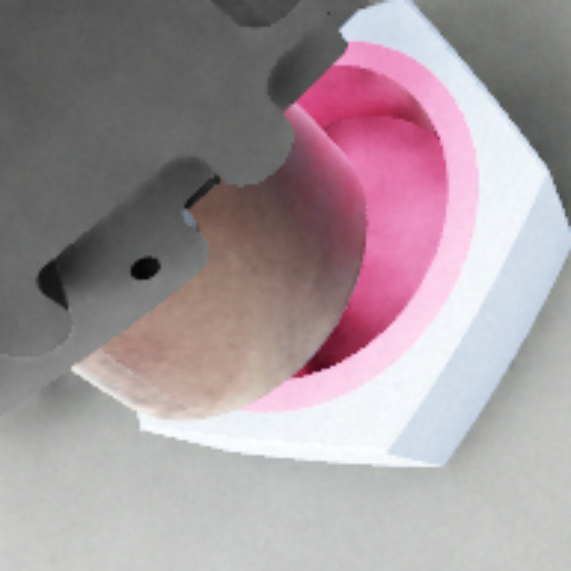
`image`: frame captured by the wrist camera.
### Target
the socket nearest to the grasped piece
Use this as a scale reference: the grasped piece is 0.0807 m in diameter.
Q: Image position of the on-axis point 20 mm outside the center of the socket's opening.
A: [249, 182]
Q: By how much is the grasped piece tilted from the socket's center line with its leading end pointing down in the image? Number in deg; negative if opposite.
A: 5.7
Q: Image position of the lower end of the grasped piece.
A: [221, 266]
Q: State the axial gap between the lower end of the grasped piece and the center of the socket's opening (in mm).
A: 9.1 mm
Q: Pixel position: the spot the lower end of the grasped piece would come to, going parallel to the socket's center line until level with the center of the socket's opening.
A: [239, 277]
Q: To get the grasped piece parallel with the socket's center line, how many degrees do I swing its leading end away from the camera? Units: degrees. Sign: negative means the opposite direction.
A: 7.7
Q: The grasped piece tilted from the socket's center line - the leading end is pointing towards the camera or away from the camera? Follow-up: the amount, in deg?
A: towards, 7.7°
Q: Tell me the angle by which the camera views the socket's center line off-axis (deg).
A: 36.7°
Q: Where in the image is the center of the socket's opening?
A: [288, 213]
